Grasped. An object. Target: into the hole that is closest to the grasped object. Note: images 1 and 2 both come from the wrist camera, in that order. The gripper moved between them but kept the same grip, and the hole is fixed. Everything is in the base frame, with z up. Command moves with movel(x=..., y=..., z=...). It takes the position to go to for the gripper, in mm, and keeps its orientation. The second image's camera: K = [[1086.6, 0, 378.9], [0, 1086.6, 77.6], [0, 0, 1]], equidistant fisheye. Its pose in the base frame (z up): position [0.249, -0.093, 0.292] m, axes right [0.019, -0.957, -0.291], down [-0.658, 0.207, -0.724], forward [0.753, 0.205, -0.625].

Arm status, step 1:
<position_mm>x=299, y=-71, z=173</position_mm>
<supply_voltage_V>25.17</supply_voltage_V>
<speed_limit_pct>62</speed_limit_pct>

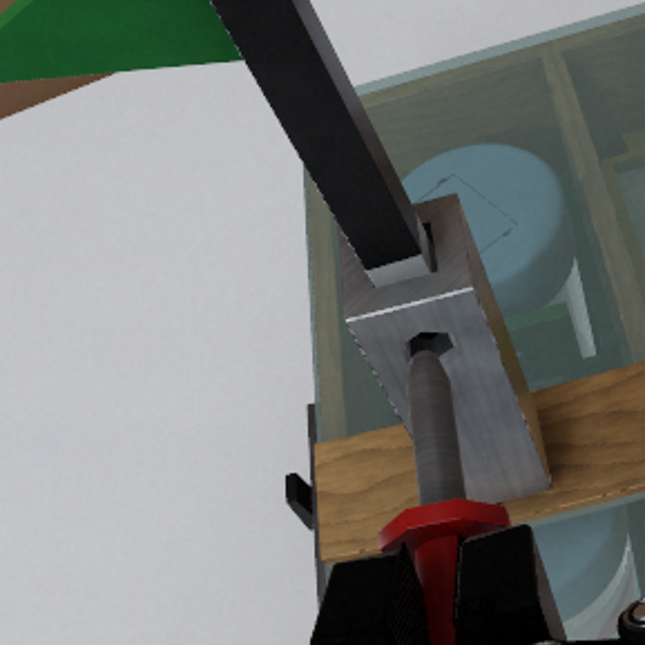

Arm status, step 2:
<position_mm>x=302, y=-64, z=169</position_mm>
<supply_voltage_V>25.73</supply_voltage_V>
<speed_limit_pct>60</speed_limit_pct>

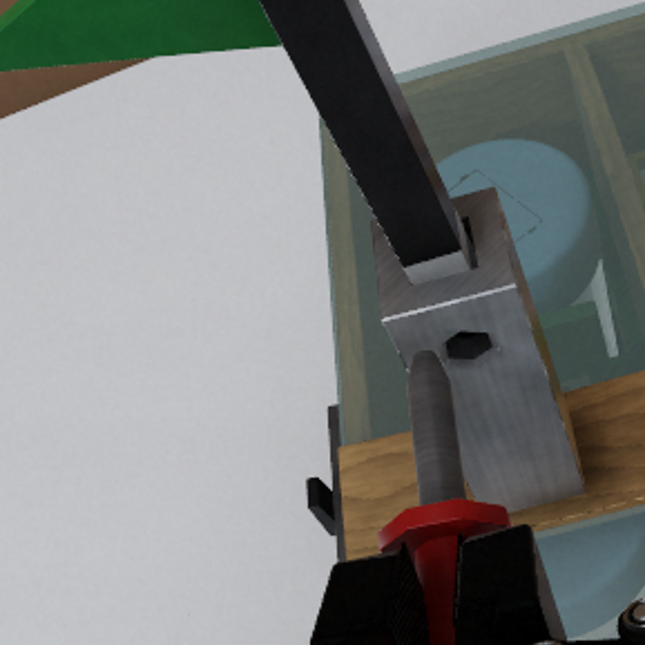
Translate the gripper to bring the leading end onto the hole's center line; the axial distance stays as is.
movel(x=303, y=-69, z=159)
